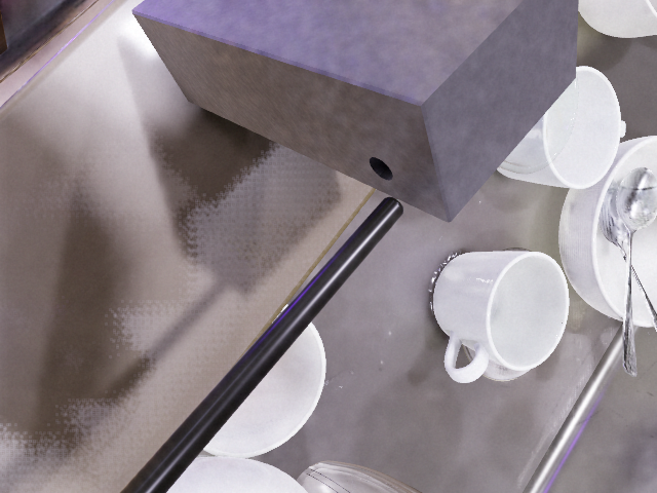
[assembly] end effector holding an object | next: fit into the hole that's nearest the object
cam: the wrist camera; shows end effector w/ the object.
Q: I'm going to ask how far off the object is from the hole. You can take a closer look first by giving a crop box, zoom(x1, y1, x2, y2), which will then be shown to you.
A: zoom(260, 90, 470, 300)
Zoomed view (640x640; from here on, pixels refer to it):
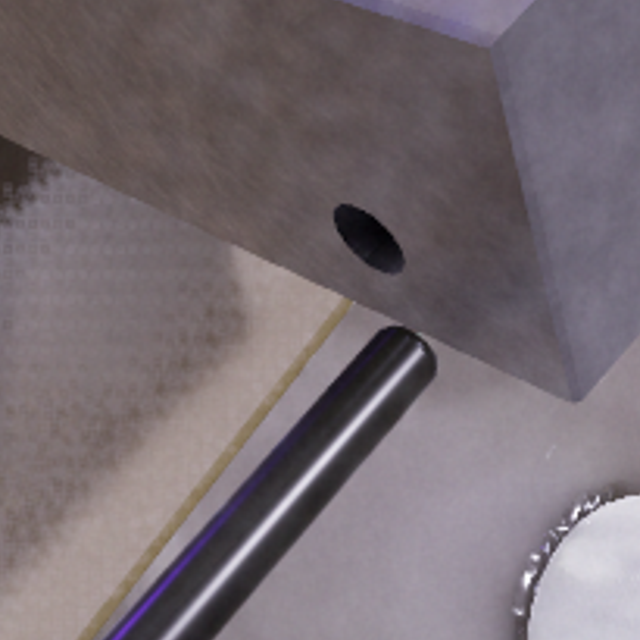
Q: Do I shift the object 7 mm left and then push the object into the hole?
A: Yes. It's already straight, so go ahead.
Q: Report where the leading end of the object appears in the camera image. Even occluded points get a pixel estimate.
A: (415, 344)
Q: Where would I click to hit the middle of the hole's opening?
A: (368, 239)
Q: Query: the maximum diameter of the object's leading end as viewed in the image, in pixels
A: 74 px
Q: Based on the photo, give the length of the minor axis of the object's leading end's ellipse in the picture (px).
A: 30 px
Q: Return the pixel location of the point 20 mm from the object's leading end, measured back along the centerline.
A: (207, 584)
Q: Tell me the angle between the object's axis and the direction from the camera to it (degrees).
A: 67°
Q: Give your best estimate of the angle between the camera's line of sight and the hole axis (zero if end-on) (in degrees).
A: 64°
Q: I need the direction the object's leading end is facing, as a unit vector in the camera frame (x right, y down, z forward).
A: [0.64, -0.72, 0.26]
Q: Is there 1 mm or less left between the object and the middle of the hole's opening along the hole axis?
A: No
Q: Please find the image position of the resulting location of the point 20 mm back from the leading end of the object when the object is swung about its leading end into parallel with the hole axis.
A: (201, 577)
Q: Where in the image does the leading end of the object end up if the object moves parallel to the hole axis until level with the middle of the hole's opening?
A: (445, 312)
